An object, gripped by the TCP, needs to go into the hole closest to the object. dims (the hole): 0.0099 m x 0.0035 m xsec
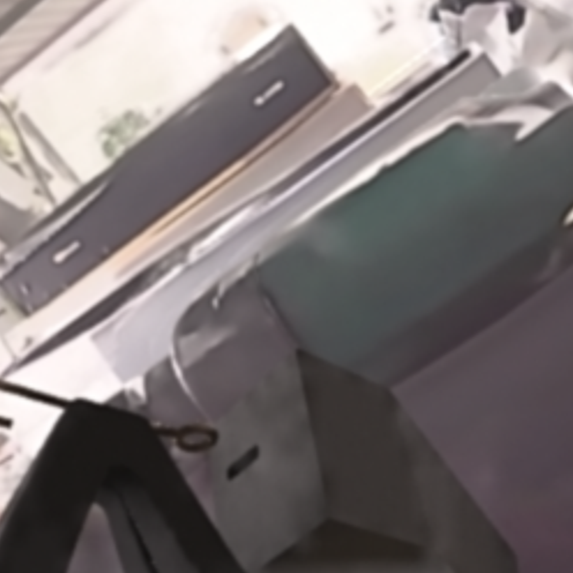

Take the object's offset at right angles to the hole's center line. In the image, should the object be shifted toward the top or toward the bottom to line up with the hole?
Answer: Toward the bottom
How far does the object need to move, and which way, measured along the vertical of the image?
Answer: 2 mm toward the bottom
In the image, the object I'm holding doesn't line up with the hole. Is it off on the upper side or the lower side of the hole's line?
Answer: upper
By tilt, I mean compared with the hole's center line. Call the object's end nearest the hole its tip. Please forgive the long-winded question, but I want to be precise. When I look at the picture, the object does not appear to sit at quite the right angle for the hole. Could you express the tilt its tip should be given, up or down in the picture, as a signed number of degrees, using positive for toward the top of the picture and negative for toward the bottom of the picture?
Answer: -8°
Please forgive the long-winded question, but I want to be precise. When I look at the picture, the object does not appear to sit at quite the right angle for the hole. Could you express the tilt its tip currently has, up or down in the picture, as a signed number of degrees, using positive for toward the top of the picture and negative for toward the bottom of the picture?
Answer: +8°
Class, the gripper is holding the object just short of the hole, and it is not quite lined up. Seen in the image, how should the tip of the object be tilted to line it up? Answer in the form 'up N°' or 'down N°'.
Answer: down 8°
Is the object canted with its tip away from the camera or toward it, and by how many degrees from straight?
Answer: Tip toward the camera, 3°
